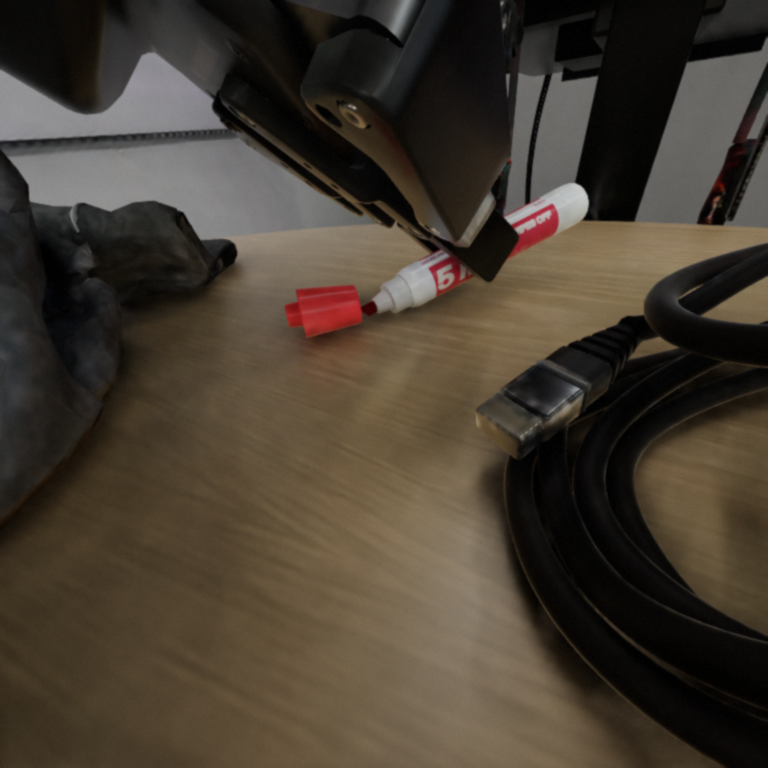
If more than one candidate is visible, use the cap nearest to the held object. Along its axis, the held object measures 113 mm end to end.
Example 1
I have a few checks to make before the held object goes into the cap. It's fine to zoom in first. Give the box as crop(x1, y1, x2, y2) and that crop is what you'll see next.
crop(330, 250, 440, 360)
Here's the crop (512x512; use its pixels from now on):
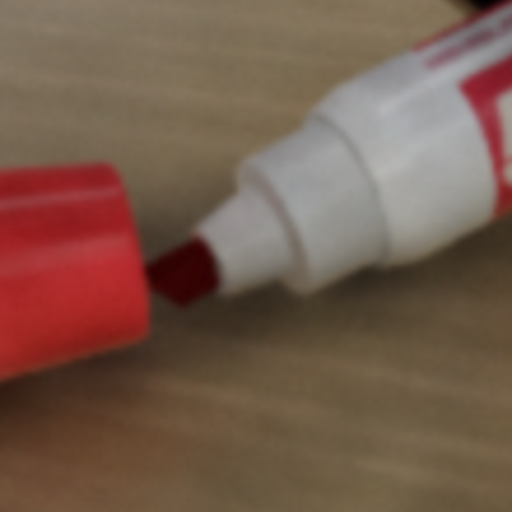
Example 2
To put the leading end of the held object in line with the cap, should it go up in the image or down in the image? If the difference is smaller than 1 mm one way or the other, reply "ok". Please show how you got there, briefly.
Leading end at (143, 288), cap at (126, 252)
Gap along the axis ≈ 0.8 mm
Pushed straight in, it lands at (135, 290)
Its miss has a component of 39.3 px down in the image
Scale that way ≈ 11.81 px/mm
Offset = 39.3 / 11.81 = 3.3 mm
Final answer: Up
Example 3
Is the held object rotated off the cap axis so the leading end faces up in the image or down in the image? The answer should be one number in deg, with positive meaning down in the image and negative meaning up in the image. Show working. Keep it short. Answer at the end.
Leading end at (143, 288)
30 mm back along its center line: (431, 138)
If it were straight, that would be at (464, 225)
The difference has a component of 92.3 px up in the image
At about 11.4 px/mm, that's 92.3 / 11.4 = 8.1 mm
Its rear end leans asin(8.1 / 30) = 16° that way, so its leading end points down in the image
Final answer: +16
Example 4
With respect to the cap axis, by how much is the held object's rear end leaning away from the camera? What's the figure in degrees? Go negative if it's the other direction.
+3
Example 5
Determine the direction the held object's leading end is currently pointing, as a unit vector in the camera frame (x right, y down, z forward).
[-0.85, 0.49, -0.17]
